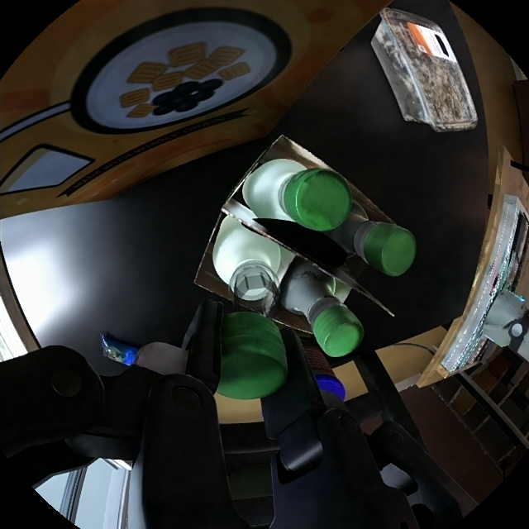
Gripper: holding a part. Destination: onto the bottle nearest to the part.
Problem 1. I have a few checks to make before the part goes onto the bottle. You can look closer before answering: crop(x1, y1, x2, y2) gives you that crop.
crop(160, 290, 300, 430)
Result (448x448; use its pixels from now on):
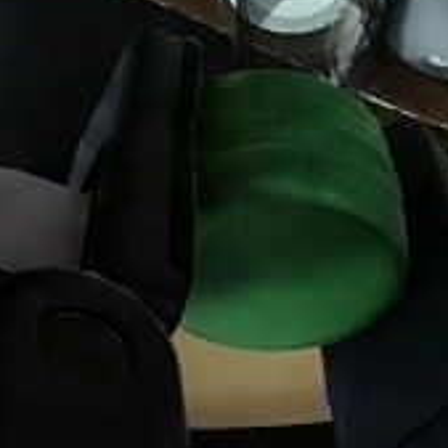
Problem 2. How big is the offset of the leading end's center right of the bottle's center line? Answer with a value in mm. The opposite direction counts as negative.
-7.8
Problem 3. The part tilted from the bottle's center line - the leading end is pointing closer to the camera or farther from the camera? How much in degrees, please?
closer, 4°
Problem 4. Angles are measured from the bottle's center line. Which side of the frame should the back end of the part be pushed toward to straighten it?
Right
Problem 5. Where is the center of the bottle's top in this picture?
(315, 52)
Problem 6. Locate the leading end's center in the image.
(267, 157)
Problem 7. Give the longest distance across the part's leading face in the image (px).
236 px
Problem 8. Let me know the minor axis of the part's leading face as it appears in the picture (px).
169 px
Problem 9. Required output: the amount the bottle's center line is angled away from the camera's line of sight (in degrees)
32°
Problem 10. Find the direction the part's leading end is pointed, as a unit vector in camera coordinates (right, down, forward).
[-0.11, -0.41, 0.90]
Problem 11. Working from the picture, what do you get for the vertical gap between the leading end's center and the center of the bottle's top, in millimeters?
21.1 mm
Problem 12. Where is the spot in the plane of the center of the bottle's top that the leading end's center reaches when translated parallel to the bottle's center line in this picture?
(256, 57)
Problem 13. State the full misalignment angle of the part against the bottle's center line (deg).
5°
